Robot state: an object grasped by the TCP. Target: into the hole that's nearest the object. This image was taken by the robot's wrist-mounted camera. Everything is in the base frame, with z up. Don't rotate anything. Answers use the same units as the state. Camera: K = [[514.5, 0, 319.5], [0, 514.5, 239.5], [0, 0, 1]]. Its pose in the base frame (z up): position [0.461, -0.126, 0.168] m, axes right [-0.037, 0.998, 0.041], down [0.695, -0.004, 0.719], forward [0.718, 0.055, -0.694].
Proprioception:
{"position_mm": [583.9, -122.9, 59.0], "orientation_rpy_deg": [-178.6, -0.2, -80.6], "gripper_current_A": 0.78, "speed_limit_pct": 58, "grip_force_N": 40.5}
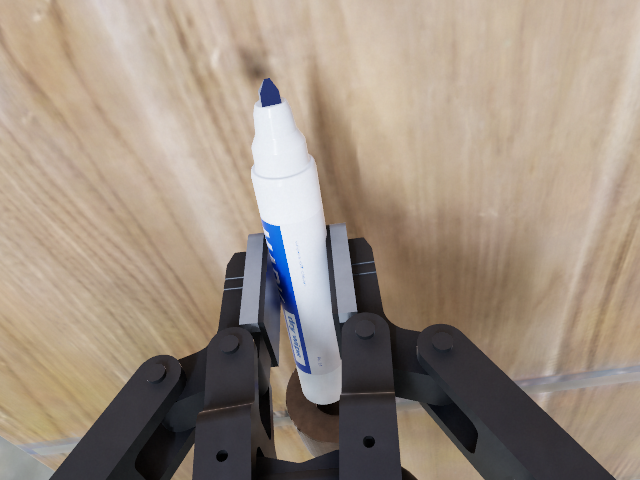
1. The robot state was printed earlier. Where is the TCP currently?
[583.9, -122.9, 59.0]

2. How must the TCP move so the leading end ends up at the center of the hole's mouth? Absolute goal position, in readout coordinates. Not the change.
[588.8, -118.0, 58.6]

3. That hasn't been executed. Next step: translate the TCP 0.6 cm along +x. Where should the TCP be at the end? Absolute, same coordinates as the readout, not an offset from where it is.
[589.9, -122.9, 59.0]
